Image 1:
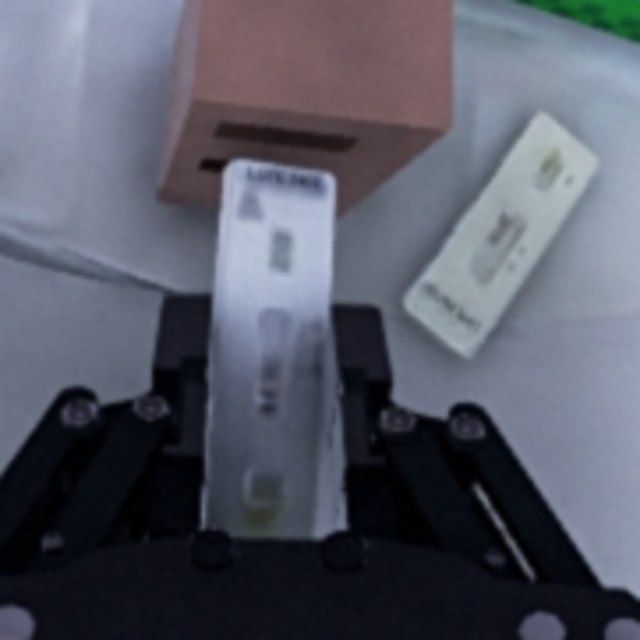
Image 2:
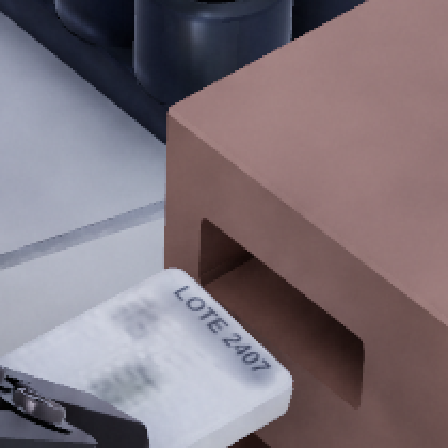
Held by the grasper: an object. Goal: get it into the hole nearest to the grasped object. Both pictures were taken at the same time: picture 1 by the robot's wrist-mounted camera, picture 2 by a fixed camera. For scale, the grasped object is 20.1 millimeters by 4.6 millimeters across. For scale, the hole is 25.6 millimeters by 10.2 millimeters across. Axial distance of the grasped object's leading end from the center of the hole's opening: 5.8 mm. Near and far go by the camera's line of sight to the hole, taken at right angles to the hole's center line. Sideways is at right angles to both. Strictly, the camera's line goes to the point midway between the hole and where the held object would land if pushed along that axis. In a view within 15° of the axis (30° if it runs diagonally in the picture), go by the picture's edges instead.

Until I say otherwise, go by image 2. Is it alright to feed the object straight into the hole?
No. Twist the object 8 degrees counterclockwise, as seen from its tail end. Then slide it straight in.
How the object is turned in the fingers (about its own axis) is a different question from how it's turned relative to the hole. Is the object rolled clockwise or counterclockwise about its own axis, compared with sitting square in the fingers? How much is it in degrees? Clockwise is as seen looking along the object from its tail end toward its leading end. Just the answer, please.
15 degrees clockwise
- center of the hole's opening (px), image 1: x=285, y=137
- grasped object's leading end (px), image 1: x=280, y=168
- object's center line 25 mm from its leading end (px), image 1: x=272, y=305
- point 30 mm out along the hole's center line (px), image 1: x=273, y=301
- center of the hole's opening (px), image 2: x=279, y=312
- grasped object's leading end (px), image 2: x=235, y=334
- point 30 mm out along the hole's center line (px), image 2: x=59, y=441
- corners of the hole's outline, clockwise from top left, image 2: x=200, y=213, x=365, y=342, x=360, y=413, x=198, y=284
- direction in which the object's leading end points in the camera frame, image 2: [0.76, -0.37, 0.53]
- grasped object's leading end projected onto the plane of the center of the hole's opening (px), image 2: x=276, y=310
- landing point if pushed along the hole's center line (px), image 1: x=283, y=137
